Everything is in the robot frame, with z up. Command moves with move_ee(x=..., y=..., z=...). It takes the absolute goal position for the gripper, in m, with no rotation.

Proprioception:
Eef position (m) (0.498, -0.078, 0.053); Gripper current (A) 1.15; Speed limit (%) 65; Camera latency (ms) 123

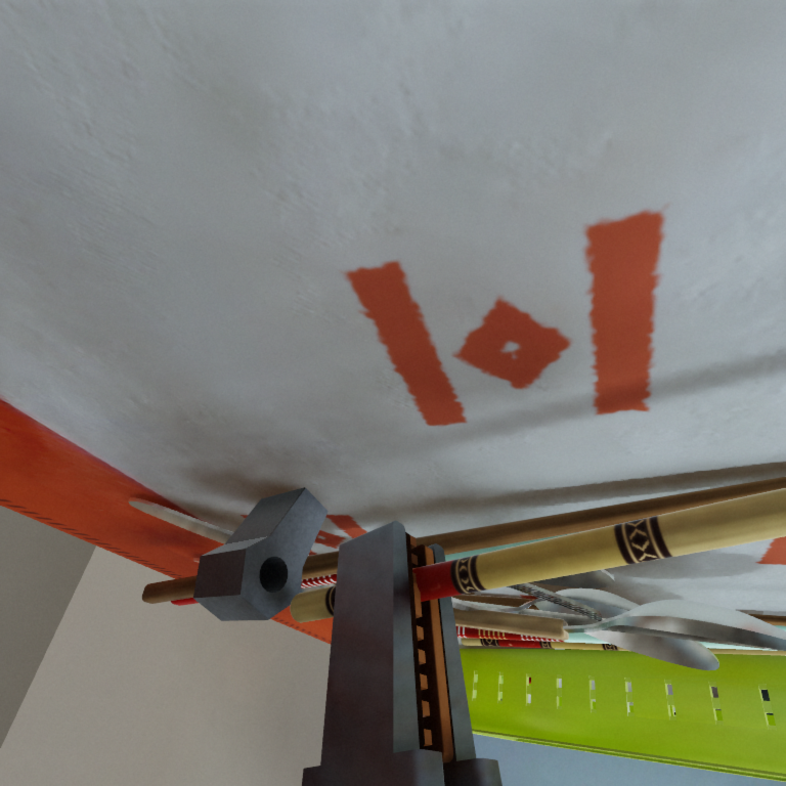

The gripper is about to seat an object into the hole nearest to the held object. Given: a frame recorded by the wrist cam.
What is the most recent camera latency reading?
123 ms
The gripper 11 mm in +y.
move_ee(x=0.498, y=-0.067, z=0.053)
